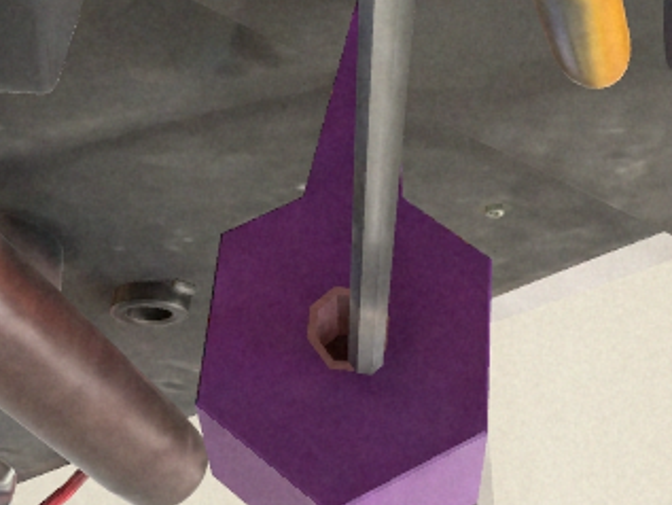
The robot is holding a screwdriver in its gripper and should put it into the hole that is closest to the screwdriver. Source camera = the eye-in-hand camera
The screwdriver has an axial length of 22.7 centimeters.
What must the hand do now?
Swing the screwdriver's tail end 3.4° towards the camera, pivoting on its leading end. Shift the screwdriver 2.5 mm left and 4.8 mm away from the camera. Then guide it straight in.
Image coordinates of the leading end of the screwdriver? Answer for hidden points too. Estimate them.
(366, 358)
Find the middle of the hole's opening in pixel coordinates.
(348, 327)
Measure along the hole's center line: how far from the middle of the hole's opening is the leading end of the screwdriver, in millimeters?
2.1 mm
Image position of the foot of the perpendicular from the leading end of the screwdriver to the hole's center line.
(347, 322)
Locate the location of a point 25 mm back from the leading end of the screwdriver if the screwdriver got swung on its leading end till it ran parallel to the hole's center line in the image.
(365, 288)
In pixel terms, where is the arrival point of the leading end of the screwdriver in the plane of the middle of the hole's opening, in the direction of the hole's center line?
(366, 363)
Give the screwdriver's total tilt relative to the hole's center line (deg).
3.5°
